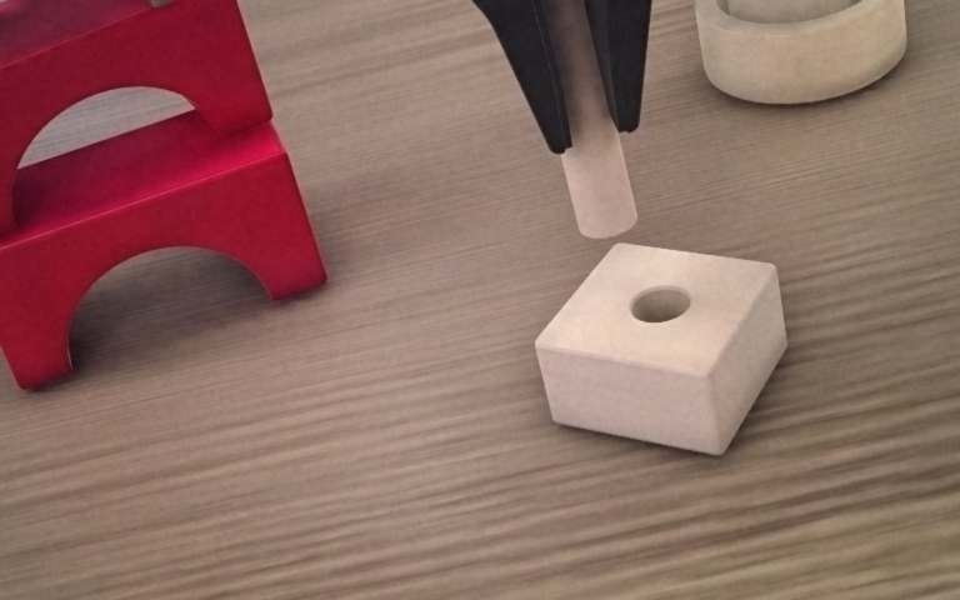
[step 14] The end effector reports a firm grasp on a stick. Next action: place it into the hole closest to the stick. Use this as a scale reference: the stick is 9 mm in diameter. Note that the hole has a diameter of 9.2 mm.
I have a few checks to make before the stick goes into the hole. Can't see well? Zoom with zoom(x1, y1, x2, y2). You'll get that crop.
zoom(480, 20, 910, 450)
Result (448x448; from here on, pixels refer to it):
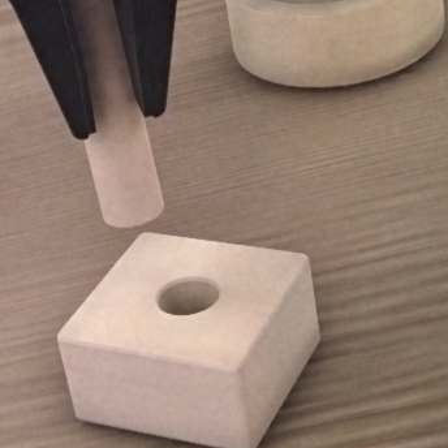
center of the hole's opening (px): [187, 293]
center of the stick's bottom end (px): [134, 213]
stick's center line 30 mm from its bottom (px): [88, 23]
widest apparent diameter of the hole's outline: 63 px
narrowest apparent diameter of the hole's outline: 36 px
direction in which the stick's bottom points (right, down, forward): [0.24, 0.85, 0.46]
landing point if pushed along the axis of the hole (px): [152, 304]

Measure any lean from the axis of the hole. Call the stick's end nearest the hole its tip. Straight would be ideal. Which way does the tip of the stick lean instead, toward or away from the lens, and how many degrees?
Toward the lens, 6°

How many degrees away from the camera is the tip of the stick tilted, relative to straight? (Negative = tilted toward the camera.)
-6°

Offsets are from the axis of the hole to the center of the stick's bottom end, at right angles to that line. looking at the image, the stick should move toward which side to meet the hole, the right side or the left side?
the right side

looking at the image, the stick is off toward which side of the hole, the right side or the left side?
the left side

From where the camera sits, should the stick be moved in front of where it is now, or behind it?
behind

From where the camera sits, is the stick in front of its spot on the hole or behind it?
in front
